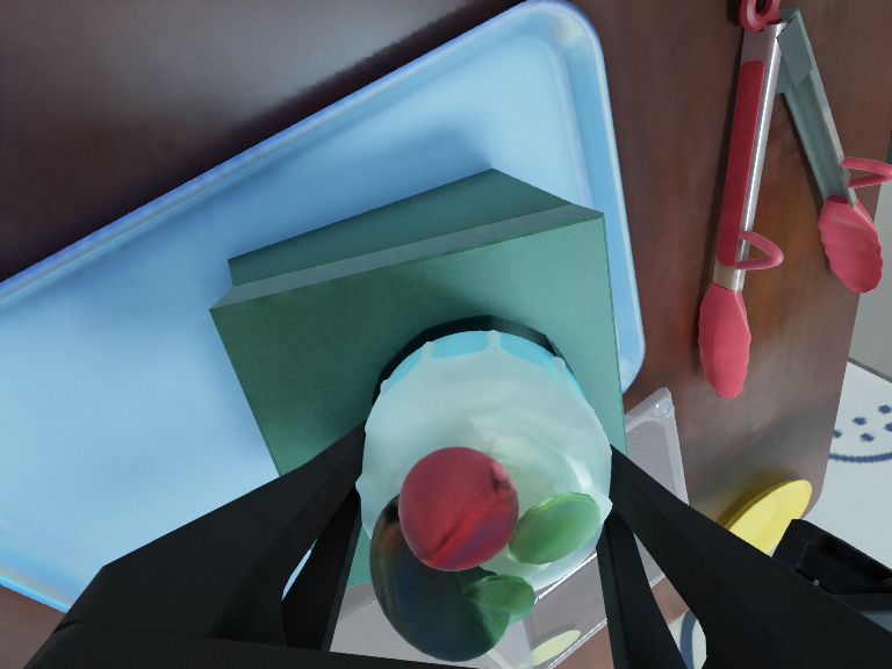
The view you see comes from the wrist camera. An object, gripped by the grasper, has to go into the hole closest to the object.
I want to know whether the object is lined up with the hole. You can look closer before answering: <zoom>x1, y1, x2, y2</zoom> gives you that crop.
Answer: <zoom>220, 229, 660, 669</zoom>
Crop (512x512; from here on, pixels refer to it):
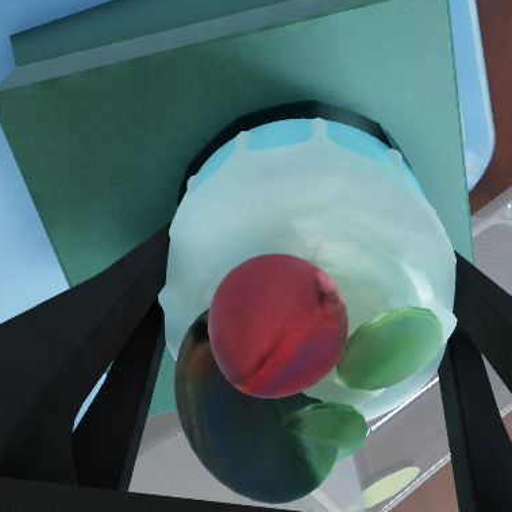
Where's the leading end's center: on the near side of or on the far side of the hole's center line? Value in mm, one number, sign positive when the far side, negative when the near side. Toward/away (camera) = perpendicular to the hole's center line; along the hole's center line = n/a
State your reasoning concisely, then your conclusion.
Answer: Leading end at (304,235), hole at (298,217)
Gap along the axis ≈ 8.8 mm
Pushed straight in, it lands at (298,218)
Its miss has a component of 1.4 px to the far side
Scale that way ≈ 3.08 px/mm
Offset = 1.4 / 3.08 = 0.5 mm
Answer: 0.5
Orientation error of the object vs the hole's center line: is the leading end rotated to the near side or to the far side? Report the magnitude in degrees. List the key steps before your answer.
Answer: If it were straight, the object would be seen about 33° from end-on
It's seen about 30° from end-on
Its rear end leans 33 - 30 = 3° to the near side, so its leading end points to the far side
Answer: Far side, 3°
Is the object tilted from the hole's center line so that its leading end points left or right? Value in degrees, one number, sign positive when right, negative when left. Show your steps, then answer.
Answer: Leading end at (304,235)
50 mm back along its center line: (307,374)
If it were straight, that would be at (352,377)
The difference has a component of 42.1 px left
At about 5.37 px/mm, that's 42.1 / 5.37 = 7.8 mm
Its rear end leans asin(7.8 / 50) = 9° that way, so its leading end points right
Answer: 9
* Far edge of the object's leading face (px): (336,335)
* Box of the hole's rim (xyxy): [173, 101, 416, 317]
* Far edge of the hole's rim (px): (330,311)
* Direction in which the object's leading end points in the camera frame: [0.06, -0.33, 0.94]
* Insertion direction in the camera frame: [-0.12, -0.35, 0.93]
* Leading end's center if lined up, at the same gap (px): (304,234)
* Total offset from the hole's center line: 0.5 mm
